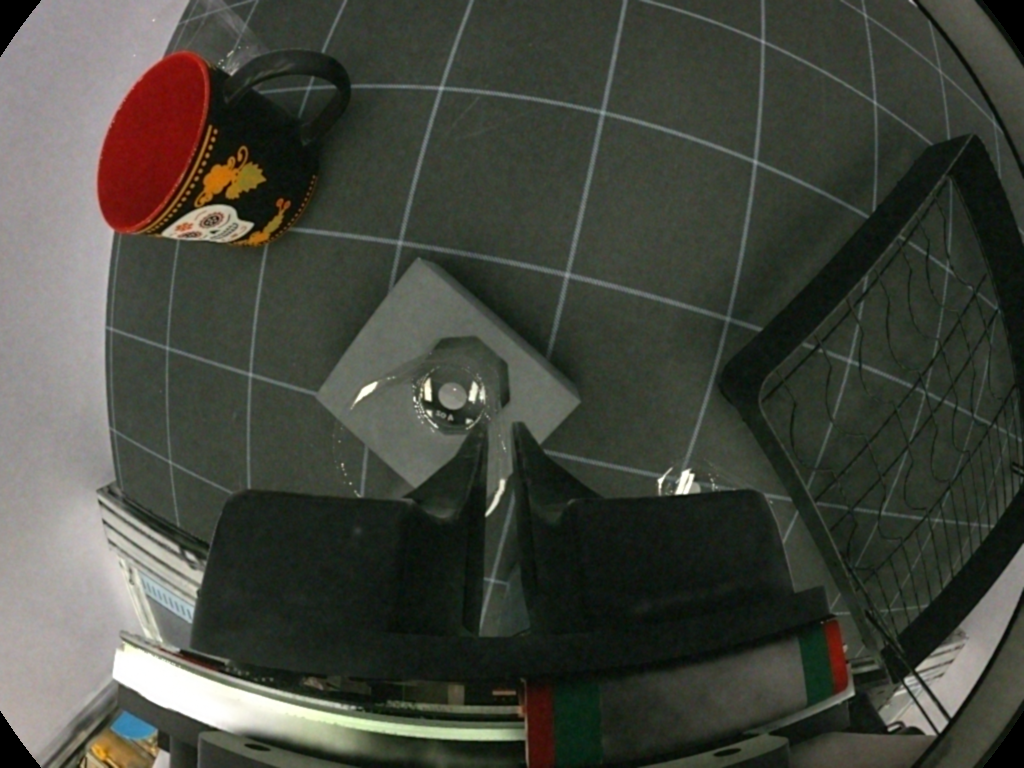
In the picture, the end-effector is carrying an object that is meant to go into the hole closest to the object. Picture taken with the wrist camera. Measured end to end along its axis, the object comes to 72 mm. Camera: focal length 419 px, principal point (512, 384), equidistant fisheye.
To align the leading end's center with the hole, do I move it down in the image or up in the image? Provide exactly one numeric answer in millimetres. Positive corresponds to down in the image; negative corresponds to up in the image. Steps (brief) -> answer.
Leading end at (455, 391), hole at (459, 387)
Gap along the axis ≈ 5.9 mm
Pushed straight in, it lands at (457, 389)
Its miss has a component of 2.1 px down in the image
Scale that way ≈ 1.92 px/mm
Offset = 2.1 / 1.92 = 1.1 mm
Final answer: -1.1

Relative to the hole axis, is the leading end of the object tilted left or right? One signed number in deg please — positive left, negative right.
1

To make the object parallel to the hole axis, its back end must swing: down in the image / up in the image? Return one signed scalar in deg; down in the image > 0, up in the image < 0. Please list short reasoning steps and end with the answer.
Leading end at (455, 391)
50 mm back along its center line: (431, 436)
If it were straight, that would be at (427, 418)
The difference has a component of 18.1 px down in the image
At about 2.47 px/mm, that's 18.1 / 2.47 = 7.3 mm
Its back end leans asin(7.3 / 50) = 8° that way, so its leading end points up in the image
Final answer: -8
